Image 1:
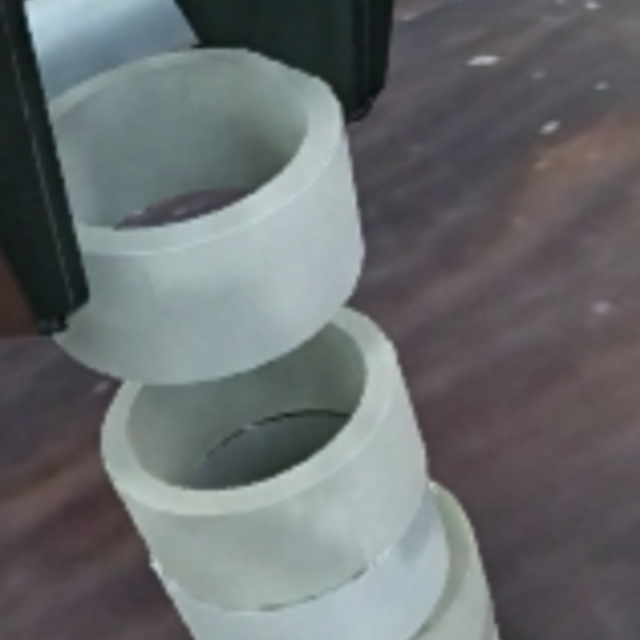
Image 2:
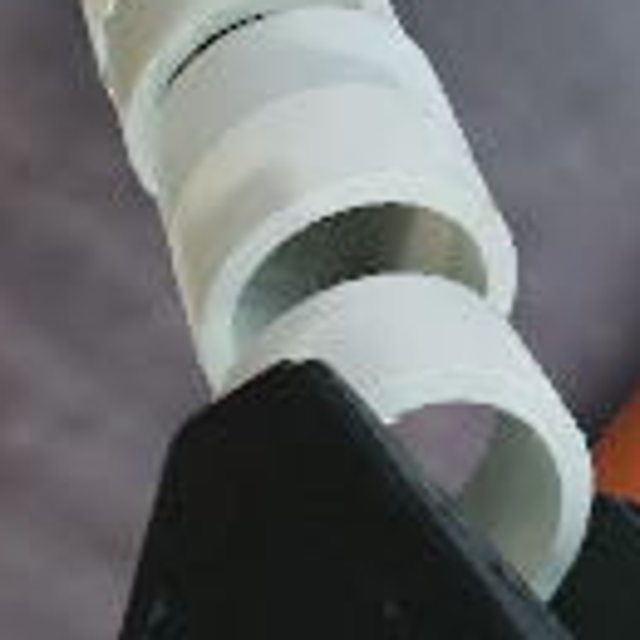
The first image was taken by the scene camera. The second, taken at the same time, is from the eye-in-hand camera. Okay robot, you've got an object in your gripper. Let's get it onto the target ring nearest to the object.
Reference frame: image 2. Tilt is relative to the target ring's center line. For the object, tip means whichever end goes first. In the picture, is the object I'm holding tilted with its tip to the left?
Yes
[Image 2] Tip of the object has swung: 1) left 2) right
1
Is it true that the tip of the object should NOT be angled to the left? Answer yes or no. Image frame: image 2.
yes
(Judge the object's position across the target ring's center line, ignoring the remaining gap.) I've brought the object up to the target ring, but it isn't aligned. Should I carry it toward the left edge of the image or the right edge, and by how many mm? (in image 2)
The right edge, 2.1 mm
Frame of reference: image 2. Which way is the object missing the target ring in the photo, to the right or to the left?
It's missing it to the left.
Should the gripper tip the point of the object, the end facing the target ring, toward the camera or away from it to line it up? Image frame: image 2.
Toward the camera
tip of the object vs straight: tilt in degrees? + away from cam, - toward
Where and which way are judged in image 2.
+7°
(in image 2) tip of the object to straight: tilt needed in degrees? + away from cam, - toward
-7°
